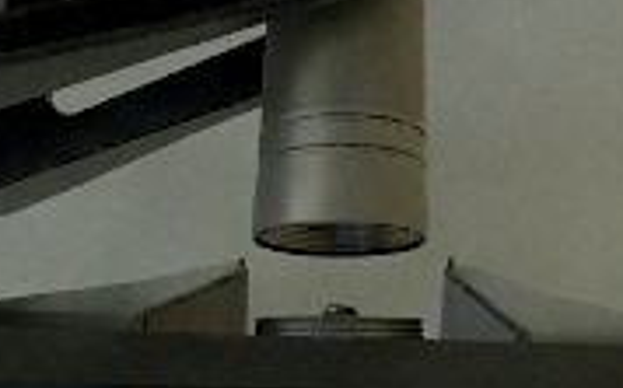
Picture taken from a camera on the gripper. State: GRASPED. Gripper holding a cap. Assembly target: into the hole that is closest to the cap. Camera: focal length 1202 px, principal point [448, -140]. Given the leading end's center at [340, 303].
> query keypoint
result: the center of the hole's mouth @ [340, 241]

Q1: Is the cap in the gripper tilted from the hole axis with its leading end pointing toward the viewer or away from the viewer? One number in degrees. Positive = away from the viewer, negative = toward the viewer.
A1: -7
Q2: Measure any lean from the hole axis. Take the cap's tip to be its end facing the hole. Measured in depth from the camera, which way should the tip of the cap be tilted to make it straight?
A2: Away from the camera
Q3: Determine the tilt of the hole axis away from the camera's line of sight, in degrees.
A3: 79 degrees
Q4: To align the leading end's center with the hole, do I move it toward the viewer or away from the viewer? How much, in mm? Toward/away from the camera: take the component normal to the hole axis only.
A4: Unclear from this view: somewhere between 2.0 mm toward and 9.0 mm away. A closer look or another angle would help.
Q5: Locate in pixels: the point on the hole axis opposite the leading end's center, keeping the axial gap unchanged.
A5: [338, 311]
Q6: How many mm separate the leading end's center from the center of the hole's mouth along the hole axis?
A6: 10.0 mm
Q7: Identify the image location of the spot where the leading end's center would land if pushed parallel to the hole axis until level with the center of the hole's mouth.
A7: [342, 231]
